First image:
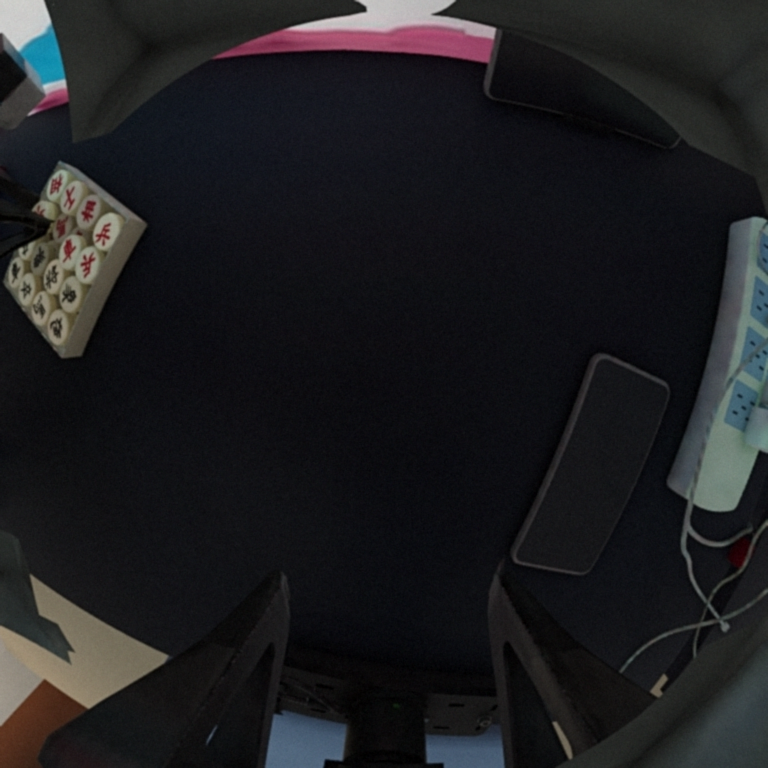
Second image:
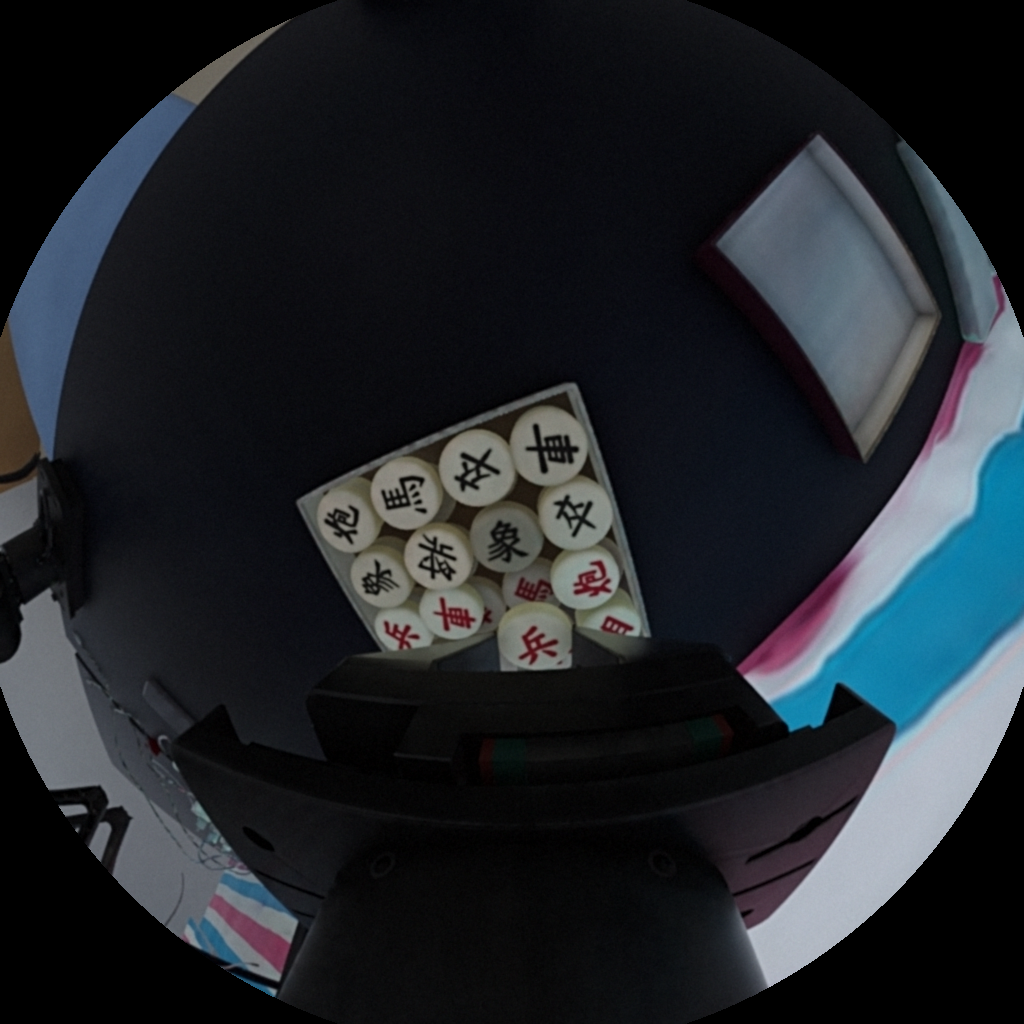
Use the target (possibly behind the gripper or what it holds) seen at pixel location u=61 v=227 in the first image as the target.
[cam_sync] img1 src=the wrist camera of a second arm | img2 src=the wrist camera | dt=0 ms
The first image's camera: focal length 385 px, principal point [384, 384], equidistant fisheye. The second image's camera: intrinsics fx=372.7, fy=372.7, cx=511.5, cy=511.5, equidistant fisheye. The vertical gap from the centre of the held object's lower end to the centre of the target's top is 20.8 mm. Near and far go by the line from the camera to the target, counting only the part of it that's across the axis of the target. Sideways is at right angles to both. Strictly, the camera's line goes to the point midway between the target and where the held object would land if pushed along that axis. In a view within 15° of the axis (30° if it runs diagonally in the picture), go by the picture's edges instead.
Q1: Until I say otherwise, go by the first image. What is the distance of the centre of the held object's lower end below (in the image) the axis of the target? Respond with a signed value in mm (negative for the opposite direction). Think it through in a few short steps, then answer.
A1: Leading end at [45, 219], target at [61, 227]
Gap along the axis ≈ 20.8 mm
Pushed straight on, it lands at [63, 224]
Its miss has a component of 2.9 px up in the image
Scale that way ≈ 1.27 px/mm
Offset = 2.9 / 1.27 = 2.3 mm
So: -2.3
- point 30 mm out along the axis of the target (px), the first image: [35, 220]
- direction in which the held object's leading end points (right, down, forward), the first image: [0.02, -0.14, 0.99]
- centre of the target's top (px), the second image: [533, 593]
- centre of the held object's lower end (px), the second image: [535, 628]
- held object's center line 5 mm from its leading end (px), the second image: [535, 637]
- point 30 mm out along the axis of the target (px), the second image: [534, 638]
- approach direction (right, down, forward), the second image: [0.04, -0.33, 0.94]
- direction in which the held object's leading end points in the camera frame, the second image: [0.05, -0.34, 0.94]
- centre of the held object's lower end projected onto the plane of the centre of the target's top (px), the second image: [534, 598]
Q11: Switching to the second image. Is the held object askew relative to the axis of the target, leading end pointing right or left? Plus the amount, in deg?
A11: 1 degree right
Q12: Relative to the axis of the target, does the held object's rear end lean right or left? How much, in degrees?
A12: 1 degree left
